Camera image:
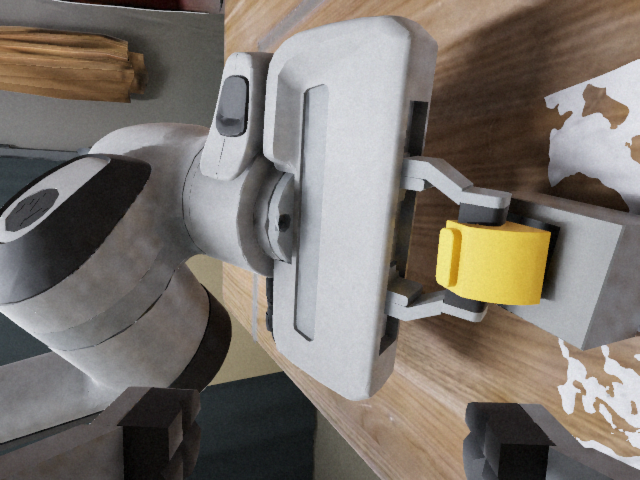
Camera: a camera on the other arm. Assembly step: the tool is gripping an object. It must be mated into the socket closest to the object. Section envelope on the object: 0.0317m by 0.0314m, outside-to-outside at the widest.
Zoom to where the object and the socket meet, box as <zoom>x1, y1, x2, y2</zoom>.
<zoom>430, 160, 640, 370</zoom>
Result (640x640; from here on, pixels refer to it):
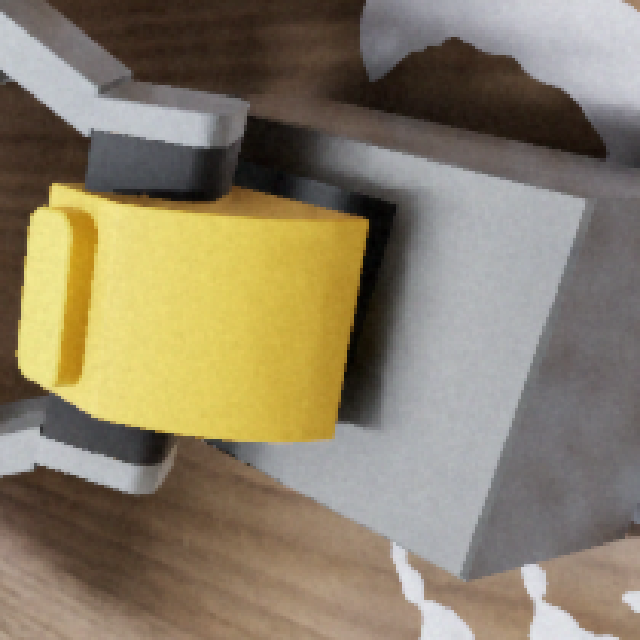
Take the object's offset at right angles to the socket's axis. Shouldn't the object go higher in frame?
Yes
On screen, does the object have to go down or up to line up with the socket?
Up
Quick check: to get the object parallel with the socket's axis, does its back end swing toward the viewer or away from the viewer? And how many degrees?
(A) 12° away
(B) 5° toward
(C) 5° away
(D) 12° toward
D
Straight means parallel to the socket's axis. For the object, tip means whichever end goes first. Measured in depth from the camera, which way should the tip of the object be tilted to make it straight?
Away from the camera
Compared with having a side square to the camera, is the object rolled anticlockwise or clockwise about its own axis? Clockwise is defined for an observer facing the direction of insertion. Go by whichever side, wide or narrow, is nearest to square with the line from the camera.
Clockwise
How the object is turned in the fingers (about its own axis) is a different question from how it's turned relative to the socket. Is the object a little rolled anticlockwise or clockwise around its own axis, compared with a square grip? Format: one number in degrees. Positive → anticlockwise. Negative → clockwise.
6
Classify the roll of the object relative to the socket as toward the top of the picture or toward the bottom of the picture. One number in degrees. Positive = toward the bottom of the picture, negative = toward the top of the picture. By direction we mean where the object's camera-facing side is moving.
-5
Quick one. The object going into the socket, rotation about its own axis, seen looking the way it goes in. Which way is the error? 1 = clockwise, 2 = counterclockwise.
2
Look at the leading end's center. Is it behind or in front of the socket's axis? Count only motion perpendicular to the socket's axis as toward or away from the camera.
In front
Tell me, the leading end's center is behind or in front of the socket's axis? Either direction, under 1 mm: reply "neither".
In front
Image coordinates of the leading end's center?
x=268, y=301
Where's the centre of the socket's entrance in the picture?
x=265, y=279
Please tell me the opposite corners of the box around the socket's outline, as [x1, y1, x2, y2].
[155, 148, 398, 423]
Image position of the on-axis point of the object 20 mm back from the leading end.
x=154, y=308
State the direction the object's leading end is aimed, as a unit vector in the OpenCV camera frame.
[0.96, -0.03, 0.27]
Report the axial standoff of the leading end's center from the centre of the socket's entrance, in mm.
4.0
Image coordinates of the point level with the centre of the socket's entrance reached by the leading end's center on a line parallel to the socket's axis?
x=286, y=300
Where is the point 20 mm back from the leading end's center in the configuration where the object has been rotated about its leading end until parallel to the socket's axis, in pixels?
x=176, y=308
